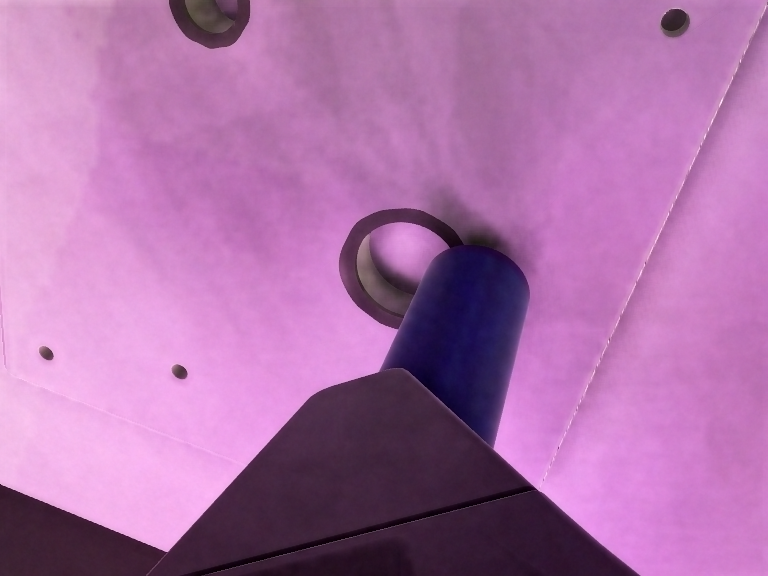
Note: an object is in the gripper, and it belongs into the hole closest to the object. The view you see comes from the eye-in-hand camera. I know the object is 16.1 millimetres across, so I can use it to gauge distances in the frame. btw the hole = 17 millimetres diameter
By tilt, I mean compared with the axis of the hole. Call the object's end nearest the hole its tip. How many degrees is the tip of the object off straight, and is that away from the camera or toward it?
6.0°, toward the camera
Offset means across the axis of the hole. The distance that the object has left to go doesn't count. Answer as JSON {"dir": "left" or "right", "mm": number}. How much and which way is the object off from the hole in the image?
{"dir": "right", "mm": 11}
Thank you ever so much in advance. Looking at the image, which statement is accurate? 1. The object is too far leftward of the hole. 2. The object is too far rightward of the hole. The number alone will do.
2
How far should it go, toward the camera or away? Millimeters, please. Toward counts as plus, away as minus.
-5 mm
